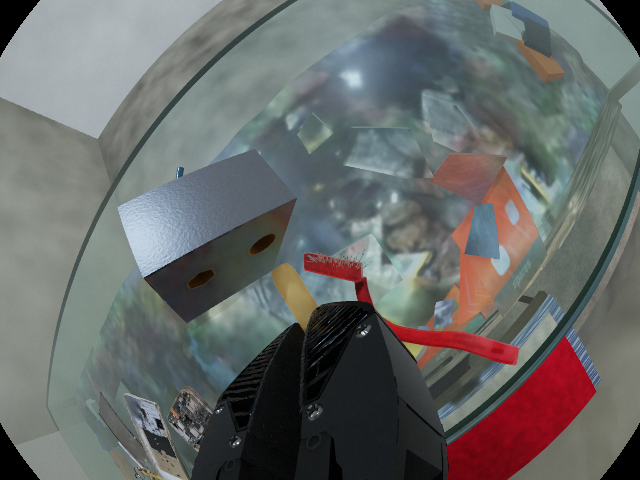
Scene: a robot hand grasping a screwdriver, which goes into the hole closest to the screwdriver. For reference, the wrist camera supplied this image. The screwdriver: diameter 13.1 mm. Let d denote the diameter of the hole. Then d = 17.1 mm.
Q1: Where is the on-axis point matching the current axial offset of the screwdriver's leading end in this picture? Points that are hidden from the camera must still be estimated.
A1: (280, 268)
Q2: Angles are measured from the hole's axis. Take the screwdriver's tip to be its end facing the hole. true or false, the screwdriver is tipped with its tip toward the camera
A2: false
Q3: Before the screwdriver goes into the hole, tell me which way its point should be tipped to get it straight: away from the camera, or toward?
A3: Toward
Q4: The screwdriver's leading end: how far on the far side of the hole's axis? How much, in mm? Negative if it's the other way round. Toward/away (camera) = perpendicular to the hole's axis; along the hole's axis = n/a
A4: -0.2
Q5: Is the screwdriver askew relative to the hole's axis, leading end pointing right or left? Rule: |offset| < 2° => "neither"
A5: Right
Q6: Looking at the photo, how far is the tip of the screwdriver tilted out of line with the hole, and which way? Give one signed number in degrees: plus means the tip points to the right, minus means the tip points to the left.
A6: 6°
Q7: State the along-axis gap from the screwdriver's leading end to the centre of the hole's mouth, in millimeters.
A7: 16.7 mm
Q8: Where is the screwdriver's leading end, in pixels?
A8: (279, 268)
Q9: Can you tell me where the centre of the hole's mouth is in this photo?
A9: (262, 244)
